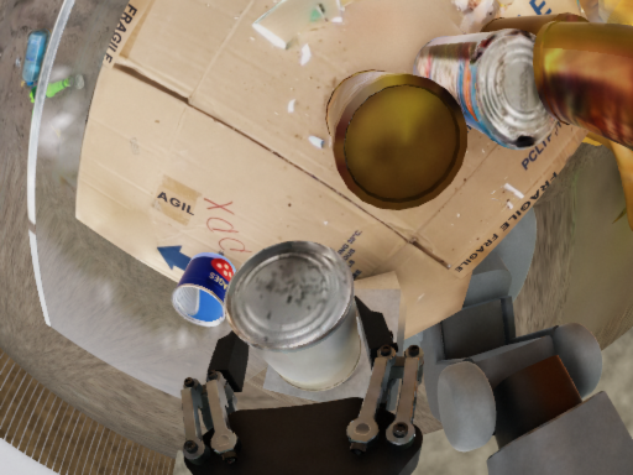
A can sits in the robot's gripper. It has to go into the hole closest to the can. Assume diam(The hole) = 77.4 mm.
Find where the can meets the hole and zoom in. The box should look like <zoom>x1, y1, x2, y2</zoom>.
<zoom>150, 210, 400, 460</zoom>
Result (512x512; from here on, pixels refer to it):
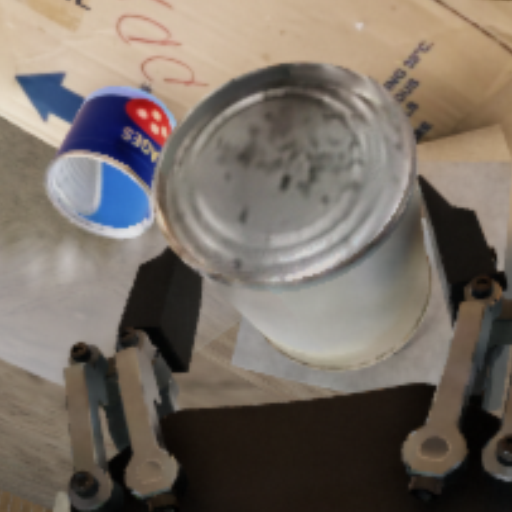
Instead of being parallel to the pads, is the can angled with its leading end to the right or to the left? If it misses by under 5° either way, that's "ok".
ok
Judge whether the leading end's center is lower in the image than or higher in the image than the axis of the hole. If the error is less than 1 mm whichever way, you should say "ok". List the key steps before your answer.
Leading end at (339, 285), hole at (366, 280)
Gap along the axis ≈ 29.9 mm
Pushed straight in, it lands at (364, 297)
Its miss has a component of 16.1 px toward the bottom of the picture
Scale that way ≈ 2.16 px/mm
Offset = 16.1 / 2.16 = 7.5 mm
Answer: lower
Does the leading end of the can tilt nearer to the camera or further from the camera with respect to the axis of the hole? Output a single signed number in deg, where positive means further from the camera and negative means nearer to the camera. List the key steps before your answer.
Leading end at (339, 285)
50 mm back along its center line: (316, 233)
If it were straight, that would be at (282, 255)
The difference has a component of 15.1 px nearer to the camera
At about 2.56 px/mm, that's 15.1 / 2.56 = 5.9 mm
Its tail end leans asin(5.9 / 50) = 7° that way, so its leading end points further from the camera
Answer: 7
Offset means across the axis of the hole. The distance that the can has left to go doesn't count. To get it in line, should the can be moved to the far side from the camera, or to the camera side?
To the far side from the camera, 3.5 mm.
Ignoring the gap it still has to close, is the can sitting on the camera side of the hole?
Yes
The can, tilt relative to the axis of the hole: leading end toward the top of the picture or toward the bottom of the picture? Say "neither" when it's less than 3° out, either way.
down
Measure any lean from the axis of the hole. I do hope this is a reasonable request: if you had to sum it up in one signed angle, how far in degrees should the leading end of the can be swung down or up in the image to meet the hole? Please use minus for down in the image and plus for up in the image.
+14°
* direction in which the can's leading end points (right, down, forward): [0.16, 0.68, 0.71]
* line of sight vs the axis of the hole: 23°
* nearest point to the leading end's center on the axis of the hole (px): (341, 265)
